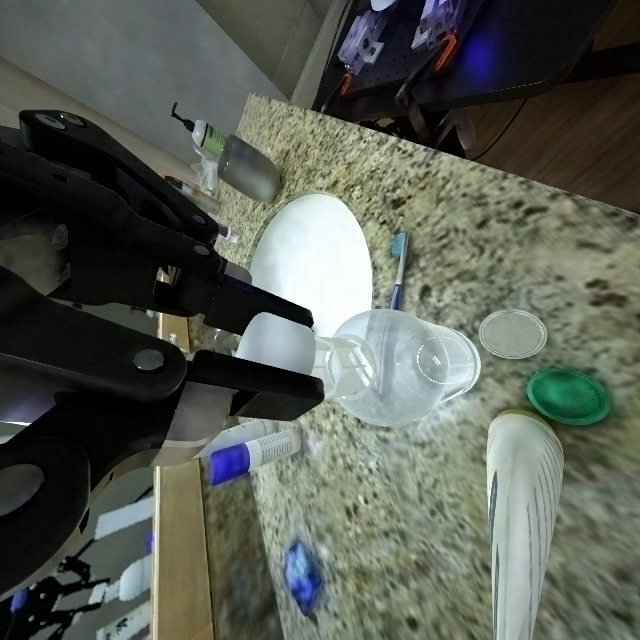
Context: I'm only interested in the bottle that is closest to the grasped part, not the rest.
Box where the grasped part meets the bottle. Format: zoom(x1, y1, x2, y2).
zoom(210, 280, 390, 460)
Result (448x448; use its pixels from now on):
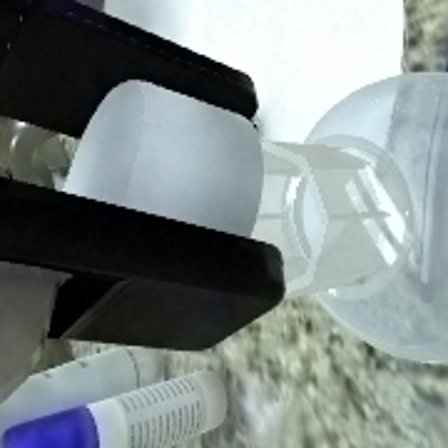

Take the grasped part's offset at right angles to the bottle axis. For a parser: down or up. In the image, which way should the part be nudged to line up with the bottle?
down

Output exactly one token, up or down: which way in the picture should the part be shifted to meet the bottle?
down

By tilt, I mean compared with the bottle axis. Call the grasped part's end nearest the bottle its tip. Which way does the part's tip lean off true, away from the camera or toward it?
Toward

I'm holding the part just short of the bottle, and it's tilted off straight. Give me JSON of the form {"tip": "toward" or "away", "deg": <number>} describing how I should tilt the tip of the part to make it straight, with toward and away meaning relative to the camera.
{"tip": "away", "deg": 9}

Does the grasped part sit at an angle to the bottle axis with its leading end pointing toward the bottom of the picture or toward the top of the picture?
Down

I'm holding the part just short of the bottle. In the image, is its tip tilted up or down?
Down

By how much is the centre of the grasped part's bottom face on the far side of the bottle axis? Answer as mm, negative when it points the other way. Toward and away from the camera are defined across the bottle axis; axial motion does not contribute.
8.1
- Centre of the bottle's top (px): (265, 219)
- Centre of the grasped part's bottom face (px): (209, 202)
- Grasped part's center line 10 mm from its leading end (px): (151, 187)
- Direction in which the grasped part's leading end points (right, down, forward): [0.80, 0.33, 0.51]
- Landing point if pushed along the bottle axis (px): (230, 202)
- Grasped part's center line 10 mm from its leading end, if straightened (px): (154, 203)
